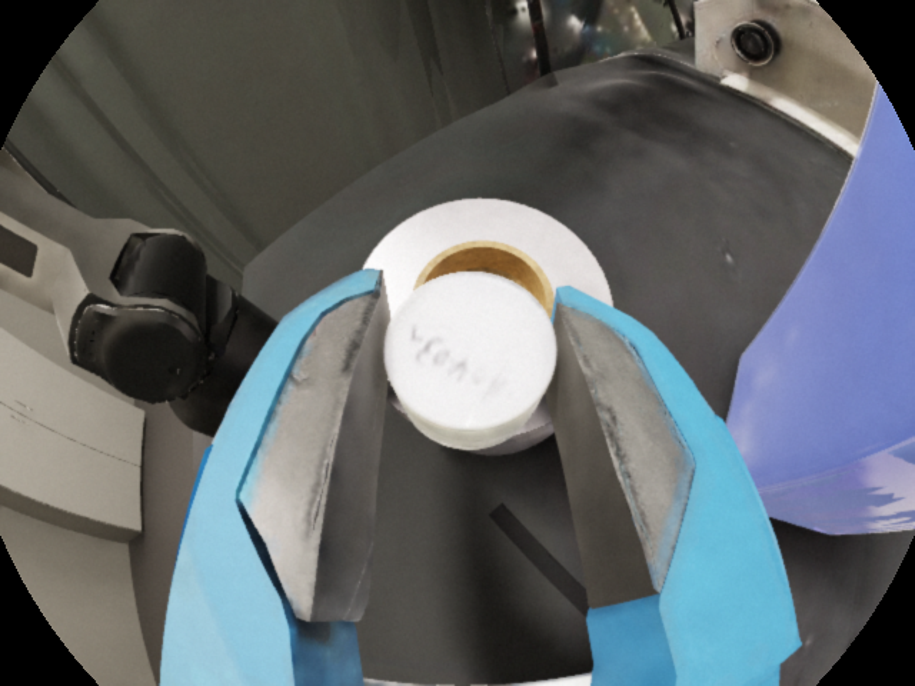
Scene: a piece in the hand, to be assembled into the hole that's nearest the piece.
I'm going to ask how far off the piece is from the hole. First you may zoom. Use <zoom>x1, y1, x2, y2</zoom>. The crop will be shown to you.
<zoom>200, 90, 750, 640</zoom>
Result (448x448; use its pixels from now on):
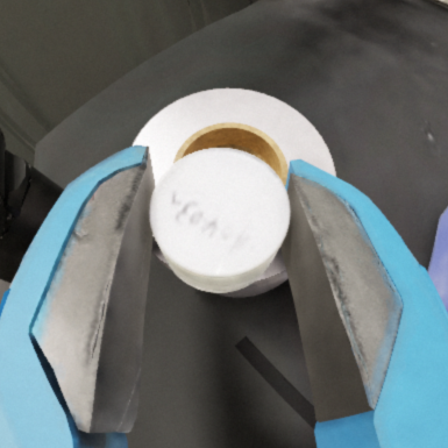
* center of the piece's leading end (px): (219, 233)
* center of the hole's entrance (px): (230, 170)
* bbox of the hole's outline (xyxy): [178, 127, 281, 221]
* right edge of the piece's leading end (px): (278, 235)
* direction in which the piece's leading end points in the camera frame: [0.03, 0.42, 0.91]
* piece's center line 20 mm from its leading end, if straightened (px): (218, 217)
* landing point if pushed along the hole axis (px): (219, 237)
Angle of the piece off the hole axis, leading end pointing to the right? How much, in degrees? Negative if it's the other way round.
-1
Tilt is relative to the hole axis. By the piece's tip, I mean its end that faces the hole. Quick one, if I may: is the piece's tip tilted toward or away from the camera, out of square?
Toward
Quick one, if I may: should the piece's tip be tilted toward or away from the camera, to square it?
Away
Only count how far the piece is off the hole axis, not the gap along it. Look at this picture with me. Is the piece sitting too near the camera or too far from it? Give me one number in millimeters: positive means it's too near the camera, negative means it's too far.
+27.0 mm
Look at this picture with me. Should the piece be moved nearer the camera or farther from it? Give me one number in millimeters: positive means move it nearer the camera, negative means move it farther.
-27.0 mm
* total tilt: 6°
